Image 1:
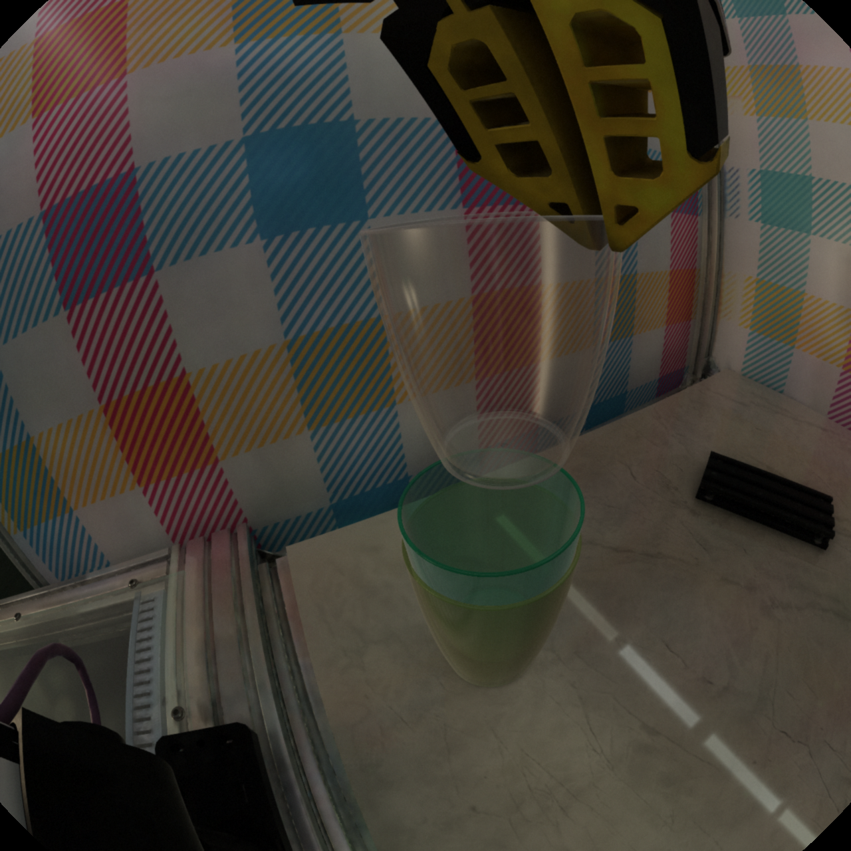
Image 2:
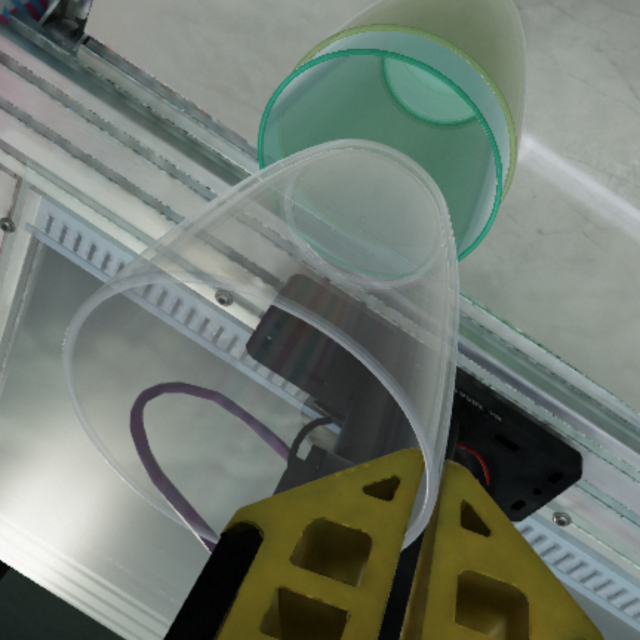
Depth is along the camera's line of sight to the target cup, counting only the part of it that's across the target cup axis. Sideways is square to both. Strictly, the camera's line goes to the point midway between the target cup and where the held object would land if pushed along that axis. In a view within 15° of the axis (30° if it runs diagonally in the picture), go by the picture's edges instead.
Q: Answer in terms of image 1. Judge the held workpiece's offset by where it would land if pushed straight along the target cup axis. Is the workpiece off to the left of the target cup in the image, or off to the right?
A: It's off to the right.
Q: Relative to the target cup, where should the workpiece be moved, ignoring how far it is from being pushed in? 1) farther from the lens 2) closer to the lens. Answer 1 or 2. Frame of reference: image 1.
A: 1
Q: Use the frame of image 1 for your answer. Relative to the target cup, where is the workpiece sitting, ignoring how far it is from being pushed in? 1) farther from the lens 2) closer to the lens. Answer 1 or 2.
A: 2
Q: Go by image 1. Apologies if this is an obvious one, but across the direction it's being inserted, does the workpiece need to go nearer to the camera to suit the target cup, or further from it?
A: further
